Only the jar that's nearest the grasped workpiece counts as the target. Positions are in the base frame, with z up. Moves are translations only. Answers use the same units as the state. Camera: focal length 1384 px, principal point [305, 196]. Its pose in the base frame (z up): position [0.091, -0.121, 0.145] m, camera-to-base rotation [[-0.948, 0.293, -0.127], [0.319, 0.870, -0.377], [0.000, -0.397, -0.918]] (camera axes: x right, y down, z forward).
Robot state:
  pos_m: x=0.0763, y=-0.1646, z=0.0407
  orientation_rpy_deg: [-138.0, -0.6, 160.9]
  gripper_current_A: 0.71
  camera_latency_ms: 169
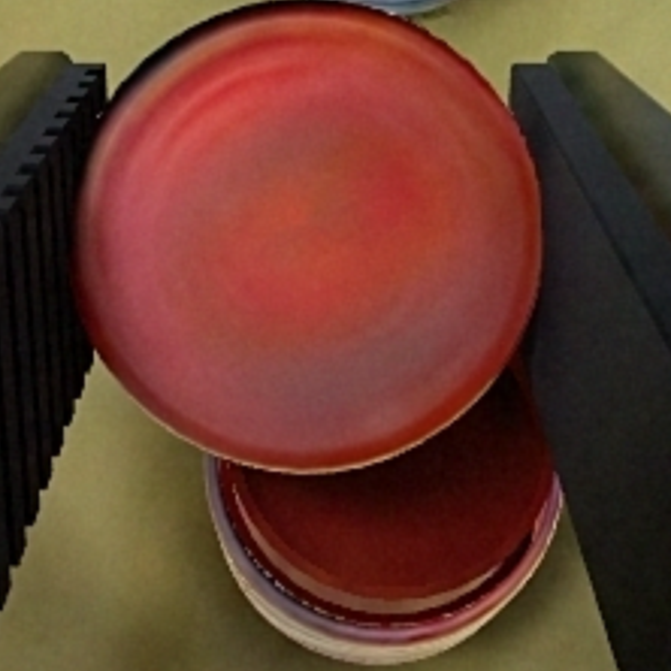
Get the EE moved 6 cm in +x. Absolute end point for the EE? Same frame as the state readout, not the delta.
x=0.1363, y=-0.1646, z=0.0407
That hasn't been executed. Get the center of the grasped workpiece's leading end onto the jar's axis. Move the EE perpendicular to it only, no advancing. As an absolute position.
x=0.0728, y=-0.1527, z=0.0407
